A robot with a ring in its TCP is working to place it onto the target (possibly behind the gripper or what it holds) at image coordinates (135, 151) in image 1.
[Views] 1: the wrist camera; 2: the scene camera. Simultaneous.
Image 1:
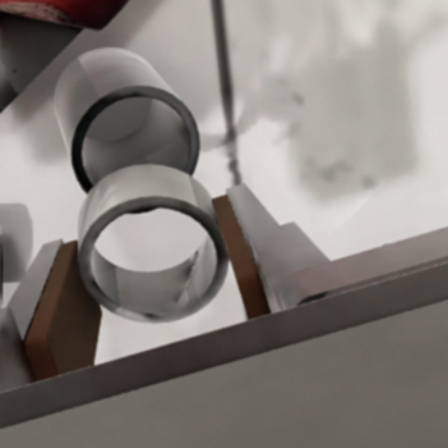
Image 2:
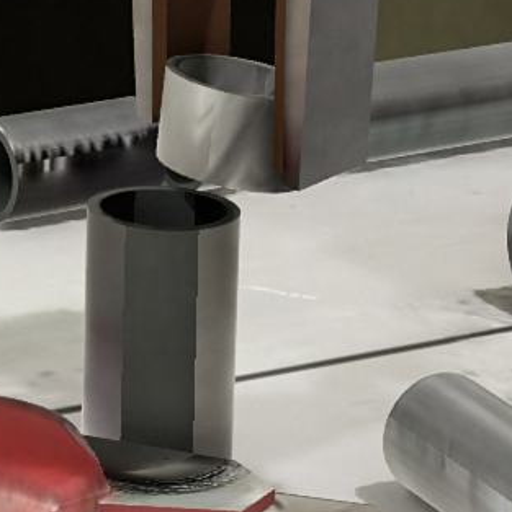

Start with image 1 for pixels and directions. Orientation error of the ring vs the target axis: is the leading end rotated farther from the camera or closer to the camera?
closer
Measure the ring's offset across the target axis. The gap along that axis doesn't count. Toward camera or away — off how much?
12.8 mm away from the camera.
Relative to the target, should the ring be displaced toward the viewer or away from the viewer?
Toward the viewer
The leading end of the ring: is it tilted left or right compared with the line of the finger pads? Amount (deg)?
1° left
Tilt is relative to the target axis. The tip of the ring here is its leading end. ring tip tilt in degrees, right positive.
4
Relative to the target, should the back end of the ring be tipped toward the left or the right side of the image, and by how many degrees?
Toward the right side, 4 degrees
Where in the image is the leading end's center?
(148, 223)
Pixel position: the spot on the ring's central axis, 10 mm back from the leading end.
(151, 247)
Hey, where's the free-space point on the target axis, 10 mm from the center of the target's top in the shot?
(142, 167)
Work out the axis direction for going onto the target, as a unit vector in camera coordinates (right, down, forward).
[-0.11, -0.28, 0.96]
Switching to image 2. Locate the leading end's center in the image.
(229, 171)
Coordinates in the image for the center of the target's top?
(163, 207)
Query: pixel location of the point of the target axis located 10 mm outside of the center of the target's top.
(166, 149)
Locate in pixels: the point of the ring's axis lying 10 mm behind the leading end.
(237, 115)
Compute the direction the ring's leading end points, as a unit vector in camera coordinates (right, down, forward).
[-0.14, 0.94, 0.30]
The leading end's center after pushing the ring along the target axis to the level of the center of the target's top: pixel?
(227, 197)
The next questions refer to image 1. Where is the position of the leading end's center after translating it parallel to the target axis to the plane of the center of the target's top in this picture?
(145, 214)
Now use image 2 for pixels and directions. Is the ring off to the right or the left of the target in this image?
The right
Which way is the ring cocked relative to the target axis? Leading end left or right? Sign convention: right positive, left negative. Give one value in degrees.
-5
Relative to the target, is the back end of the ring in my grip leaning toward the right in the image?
Yes
